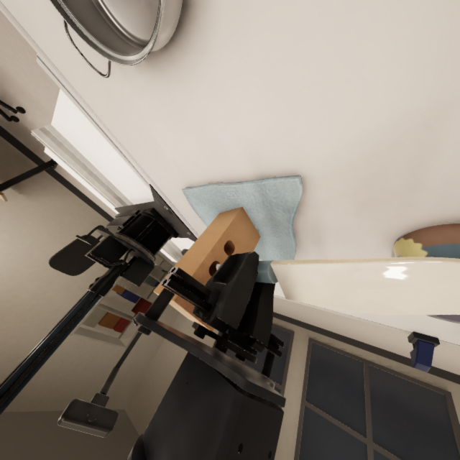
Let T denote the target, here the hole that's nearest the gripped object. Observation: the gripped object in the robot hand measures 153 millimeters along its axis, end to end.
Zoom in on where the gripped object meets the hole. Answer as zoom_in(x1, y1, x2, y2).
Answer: zoom_in(180, 220, 280, 320)
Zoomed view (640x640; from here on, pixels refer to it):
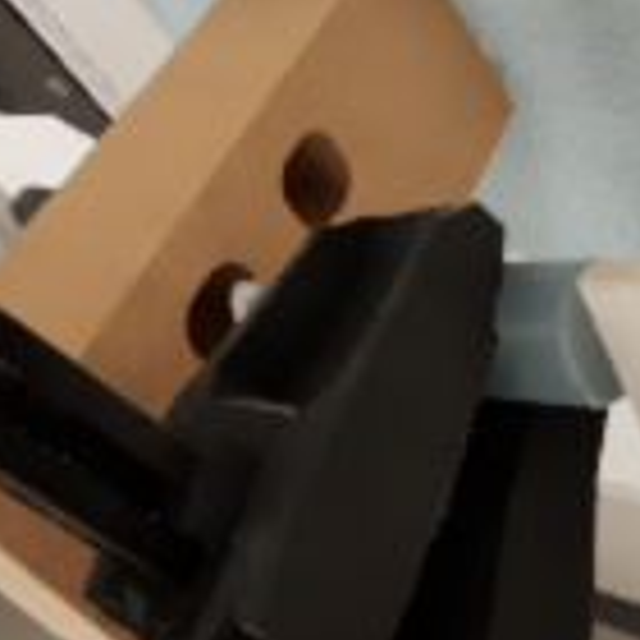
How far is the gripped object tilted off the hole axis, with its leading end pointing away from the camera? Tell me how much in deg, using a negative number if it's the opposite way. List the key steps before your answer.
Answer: If it were straight, the gripped object would be seen about 41° from end-on
It's seen about 33° from end-on
Its back end leans 41 - 33 = 8° toward the camera, so its leading end points away from the camera
Answer: 8
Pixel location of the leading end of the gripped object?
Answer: (238, 318)
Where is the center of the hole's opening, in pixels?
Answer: (229, 318)
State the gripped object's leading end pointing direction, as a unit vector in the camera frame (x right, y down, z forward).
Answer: [-0.61, 0.19, 0.77]
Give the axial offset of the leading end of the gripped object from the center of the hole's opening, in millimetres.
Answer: 2.1
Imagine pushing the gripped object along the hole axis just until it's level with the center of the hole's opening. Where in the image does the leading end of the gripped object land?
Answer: (230, 317)
